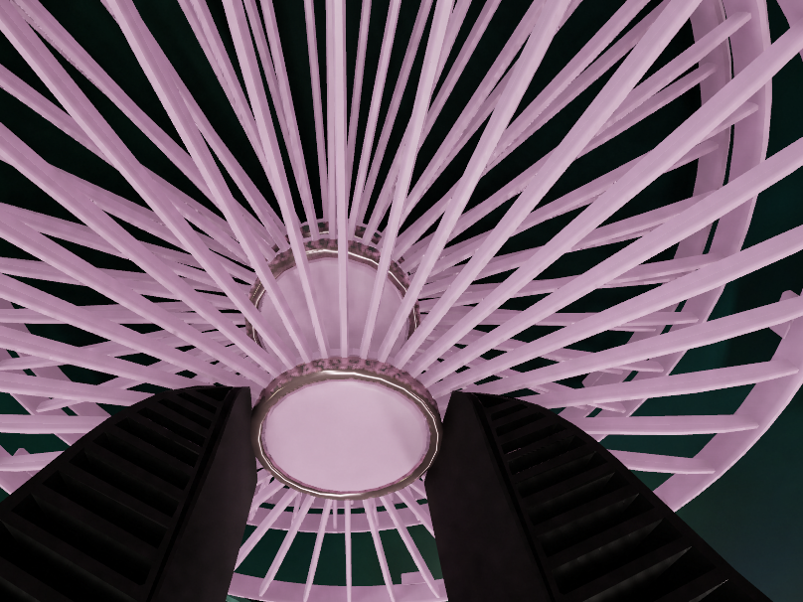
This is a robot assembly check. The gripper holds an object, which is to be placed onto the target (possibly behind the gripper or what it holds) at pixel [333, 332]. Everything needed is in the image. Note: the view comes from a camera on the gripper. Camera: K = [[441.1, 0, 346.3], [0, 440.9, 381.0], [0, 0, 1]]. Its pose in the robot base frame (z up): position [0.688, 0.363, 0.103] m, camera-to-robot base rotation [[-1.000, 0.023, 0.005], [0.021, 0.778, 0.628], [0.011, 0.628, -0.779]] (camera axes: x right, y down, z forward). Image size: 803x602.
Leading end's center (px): [346, 395]
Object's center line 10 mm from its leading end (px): [346, 435]
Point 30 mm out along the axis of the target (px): [329, 461]
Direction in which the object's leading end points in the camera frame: [0.01, -0.64, 0.76]
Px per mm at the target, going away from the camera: 4.8
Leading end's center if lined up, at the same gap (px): [332, 349]
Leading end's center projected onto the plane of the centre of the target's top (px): [346, 376]
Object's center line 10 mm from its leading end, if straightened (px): [347, 434]
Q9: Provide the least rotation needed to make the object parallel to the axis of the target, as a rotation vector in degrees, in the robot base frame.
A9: [1, -1, 0]
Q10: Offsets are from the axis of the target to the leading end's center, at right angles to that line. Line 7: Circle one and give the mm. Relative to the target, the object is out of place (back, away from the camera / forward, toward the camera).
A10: Back, away from the camera, 10 mm
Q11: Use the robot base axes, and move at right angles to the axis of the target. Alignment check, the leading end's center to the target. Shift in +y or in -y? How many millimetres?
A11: -y, 10 mm
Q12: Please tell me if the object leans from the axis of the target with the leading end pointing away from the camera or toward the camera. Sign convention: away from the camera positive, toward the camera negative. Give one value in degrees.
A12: -1
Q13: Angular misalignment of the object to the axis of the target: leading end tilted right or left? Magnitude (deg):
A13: Right, 1°
